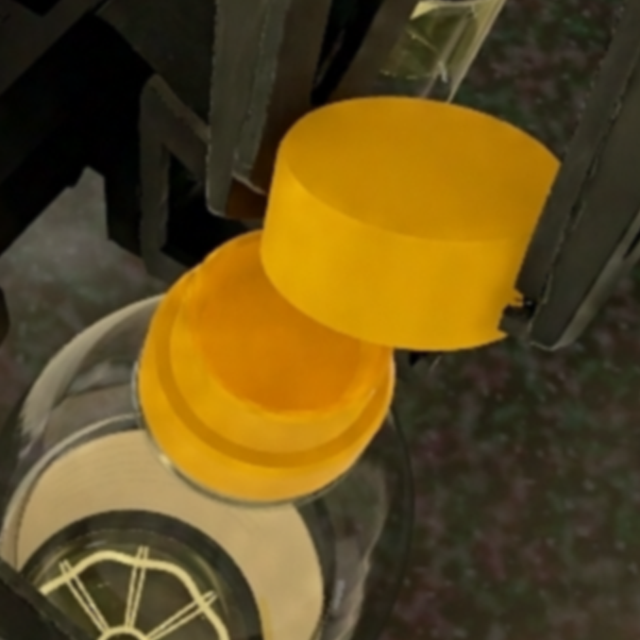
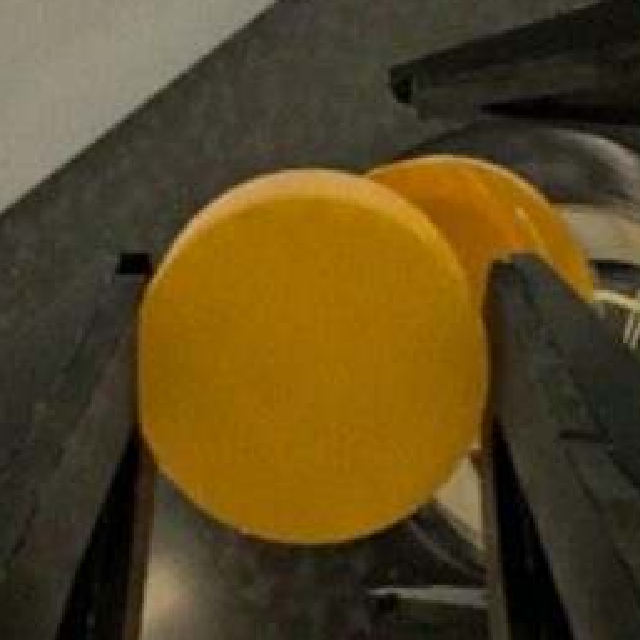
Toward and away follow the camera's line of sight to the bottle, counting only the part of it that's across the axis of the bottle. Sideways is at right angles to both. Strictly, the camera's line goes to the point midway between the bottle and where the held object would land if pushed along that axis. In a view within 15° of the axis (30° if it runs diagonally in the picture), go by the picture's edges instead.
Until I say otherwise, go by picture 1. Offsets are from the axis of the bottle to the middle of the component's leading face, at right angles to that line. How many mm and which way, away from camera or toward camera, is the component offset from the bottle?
5.3 mm away from the camera.
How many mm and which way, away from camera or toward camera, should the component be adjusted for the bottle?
5.3 mm toward the camera.
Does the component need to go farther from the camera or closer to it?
Closer to the camera, by 5.3 mm.
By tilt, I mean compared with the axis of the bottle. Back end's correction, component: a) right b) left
a
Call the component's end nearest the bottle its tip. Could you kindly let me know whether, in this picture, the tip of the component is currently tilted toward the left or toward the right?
The tip is tilted toward the right.
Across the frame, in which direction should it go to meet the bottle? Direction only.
left
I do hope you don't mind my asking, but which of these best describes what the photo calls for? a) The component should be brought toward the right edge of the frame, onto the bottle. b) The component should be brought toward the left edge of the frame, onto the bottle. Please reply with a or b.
b
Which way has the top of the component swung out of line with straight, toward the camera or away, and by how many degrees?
Away from the camera, 24.1°
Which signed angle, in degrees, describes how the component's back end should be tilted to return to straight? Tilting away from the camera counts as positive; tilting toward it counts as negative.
-24.1°
